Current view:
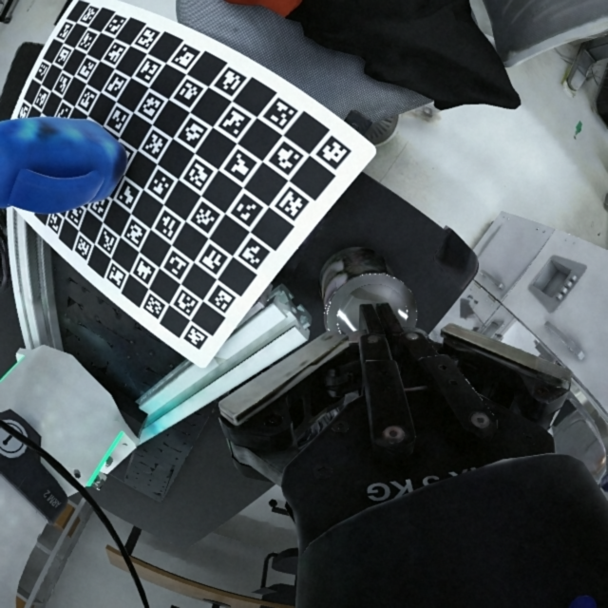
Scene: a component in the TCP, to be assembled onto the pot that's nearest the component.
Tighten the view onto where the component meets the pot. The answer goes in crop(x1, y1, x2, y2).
crop(290, 210, 450, 370)
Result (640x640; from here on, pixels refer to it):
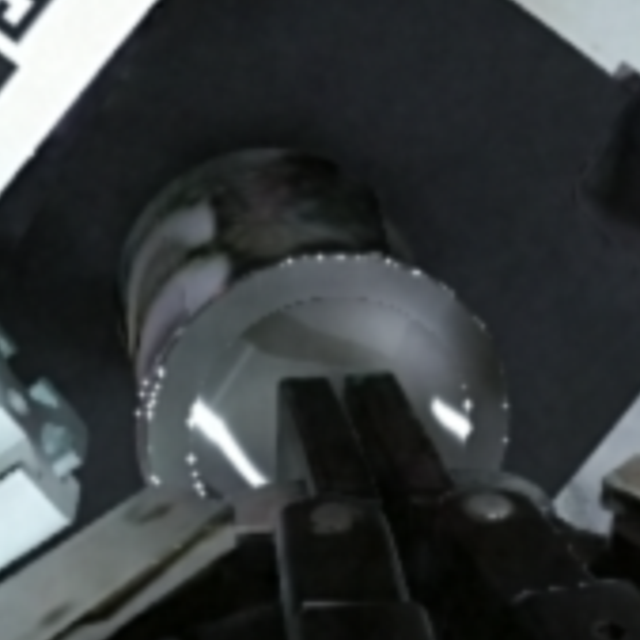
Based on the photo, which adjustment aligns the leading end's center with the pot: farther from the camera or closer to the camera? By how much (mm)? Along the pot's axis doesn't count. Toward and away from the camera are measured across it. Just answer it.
6.5 mm farther
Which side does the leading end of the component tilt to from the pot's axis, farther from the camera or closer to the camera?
Farther
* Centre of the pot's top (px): (304, 434)
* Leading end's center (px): (329, 430)
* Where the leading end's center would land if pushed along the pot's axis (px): (318, 393)
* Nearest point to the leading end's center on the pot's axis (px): (313, 474)
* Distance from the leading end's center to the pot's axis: 7.6 mm
